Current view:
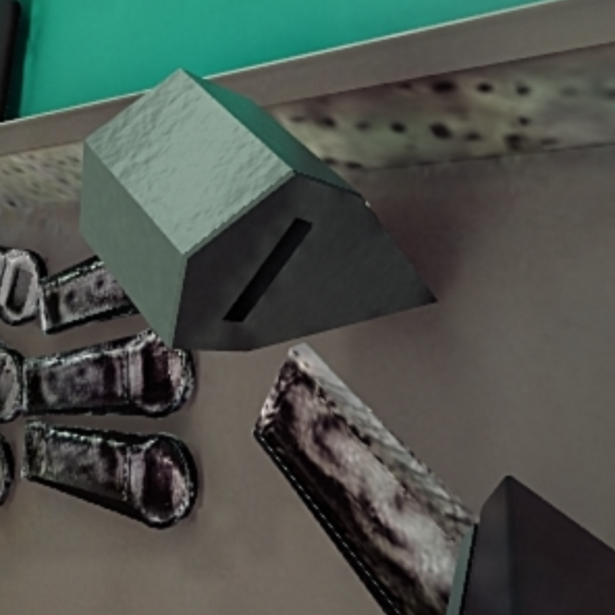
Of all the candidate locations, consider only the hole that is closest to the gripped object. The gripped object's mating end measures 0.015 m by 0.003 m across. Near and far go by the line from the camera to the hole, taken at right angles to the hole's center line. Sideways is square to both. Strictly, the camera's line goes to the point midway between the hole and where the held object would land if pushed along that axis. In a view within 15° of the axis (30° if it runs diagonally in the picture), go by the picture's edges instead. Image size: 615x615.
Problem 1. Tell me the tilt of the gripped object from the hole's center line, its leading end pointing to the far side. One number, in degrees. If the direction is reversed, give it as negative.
0.0
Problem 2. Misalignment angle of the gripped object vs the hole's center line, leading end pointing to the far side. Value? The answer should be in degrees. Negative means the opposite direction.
0.0
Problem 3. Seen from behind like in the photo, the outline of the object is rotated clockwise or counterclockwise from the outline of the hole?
counterclockwise
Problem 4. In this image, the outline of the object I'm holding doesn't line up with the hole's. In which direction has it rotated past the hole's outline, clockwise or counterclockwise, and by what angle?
Counterclockwise, 21.9°.
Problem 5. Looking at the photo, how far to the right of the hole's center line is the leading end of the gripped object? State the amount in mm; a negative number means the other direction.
-8.5
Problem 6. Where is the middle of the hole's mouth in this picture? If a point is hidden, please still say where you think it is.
(268, 272)
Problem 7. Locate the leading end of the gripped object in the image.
(277, 389)
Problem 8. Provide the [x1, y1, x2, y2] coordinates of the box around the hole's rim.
[221, 217, 315, 322]
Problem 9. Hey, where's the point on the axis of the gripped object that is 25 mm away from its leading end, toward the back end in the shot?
(434, 572)
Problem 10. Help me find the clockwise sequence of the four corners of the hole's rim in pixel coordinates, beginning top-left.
(295, 217), (315, 223), (242, 322), (221, 320)
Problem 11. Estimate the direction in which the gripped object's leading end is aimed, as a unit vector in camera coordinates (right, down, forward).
[-0.56, -0.60, 0.57]
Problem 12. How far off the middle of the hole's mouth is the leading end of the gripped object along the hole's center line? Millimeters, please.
12.7 mm
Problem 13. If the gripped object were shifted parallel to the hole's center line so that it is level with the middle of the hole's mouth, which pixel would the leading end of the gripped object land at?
(215, 316)
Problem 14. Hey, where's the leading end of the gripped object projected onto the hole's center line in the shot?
(333, 341)
